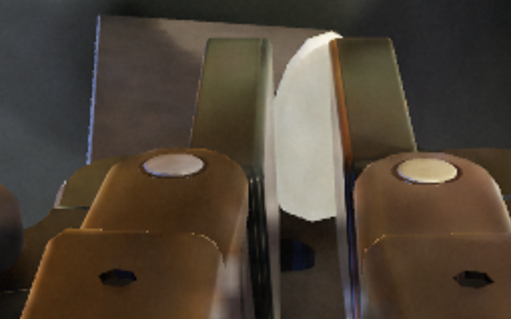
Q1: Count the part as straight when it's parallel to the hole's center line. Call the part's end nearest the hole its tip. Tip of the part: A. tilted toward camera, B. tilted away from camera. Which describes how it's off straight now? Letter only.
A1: A

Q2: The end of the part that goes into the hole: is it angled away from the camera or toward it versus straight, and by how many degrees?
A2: Toward the camera, 7.4°

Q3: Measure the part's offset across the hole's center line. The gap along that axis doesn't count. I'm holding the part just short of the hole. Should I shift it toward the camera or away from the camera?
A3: I should shift it toward the camera.

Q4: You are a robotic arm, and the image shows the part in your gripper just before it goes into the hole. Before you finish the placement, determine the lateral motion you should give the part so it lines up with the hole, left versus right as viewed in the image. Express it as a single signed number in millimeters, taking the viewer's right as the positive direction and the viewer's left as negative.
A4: -7.3 mm

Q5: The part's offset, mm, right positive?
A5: 7.3 mm
